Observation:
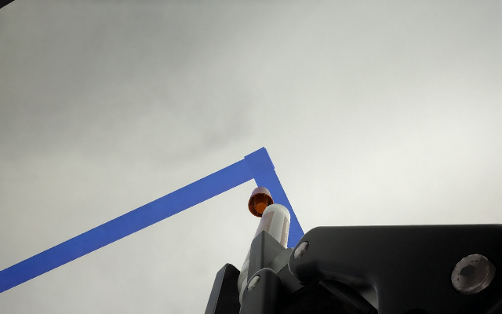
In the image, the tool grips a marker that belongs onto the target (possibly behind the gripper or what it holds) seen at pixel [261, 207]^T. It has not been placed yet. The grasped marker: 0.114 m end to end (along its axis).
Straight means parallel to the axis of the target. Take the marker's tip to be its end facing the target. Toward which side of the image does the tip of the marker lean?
Right
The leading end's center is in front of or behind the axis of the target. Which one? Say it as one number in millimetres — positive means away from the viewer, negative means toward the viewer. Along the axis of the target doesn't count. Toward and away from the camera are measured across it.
-2.7
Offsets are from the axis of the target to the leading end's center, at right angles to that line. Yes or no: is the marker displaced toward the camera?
Yes
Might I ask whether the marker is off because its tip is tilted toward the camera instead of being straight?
No
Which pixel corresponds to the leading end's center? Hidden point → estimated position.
(276, 216)
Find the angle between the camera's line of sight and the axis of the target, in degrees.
21°
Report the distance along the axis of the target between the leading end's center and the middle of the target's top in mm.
24.9 mm
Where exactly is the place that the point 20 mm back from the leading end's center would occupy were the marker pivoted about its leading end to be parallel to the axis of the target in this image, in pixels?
(278, 230)
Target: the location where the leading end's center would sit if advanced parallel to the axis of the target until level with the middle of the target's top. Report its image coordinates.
(274, 203)
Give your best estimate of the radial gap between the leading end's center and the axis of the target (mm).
10.5 mm
